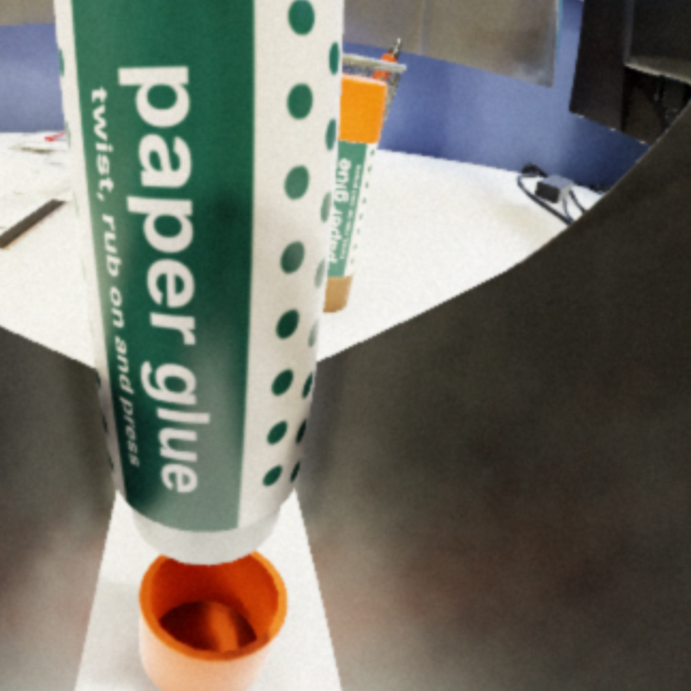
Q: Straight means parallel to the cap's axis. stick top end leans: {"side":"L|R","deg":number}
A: {"side":"L","deg":5}
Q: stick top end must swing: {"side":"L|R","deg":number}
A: {"side":"R","deg":5}
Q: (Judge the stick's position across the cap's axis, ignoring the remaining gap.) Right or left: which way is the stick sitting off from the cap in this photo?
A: left
